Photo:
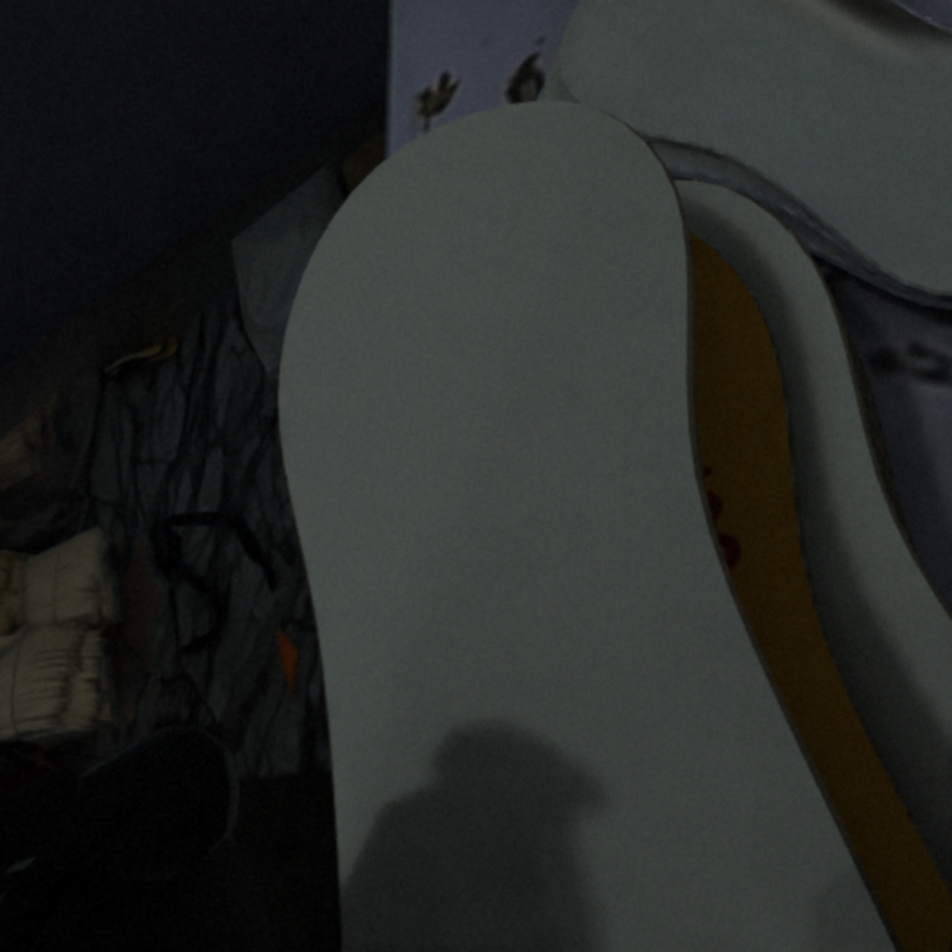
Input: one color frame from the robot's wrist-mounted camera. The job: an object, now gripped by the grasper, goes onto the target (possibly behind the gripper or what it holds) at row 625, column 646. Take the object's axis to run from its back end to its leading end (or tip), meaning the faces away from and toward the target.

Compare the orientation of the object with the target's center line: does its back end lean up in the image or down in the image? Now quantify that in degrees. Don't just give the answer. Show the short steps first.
Leading end at (494, 530)
10 mm back along its center line: (466, 495)
If it were straight, that would be at (456, 510)
The difference has a component of 17.9 px up in the image
At about 7.49 px/mm, that's 17.9 / 7.49 = 2.4 mm
Its back end leans asin(2.4 / 10) = 14° that way, so its leading end points down in the image
=> up, 14°
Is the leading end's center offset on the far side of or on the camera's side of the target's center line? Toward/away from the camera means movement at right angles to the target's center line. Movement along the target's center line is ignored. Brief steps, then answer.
Leading end at (494, 530), target at (646, 625)
Gap along the axis ≈ 51.9 mm
Pushed straight on, it lands at (633, 601)
Its miss has a component of 22.8 px away from the camera
Scale that way ≈ 4.95 px/mm
Offset = 22.8 / 4.95 = 4.6 mm
=> far side
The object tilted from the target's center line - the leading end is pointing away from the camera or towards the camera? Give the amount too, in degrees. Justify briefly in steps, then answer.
Leading end at (494, 530)
10 mm back along its center line: (466, 495)
If it were straight, that would be at (456, 510)
The difference has a component of 1.4 px towards the camera
At about 5.9 px/mm, that's 1.4 / 5.9 = 0.2 mm
Its back end leans asin(0.2 / 10) = 1° that way, so its leading end points away from the camera
=> away, 1°
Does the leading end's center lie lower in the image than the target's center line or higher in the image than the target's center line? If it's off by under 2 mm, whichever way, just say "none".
higher
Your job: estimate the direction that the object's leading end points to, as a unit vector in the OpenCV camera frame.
[0.39, 0.51, 0.76]
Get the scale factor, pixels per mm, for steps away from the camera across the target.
5.0
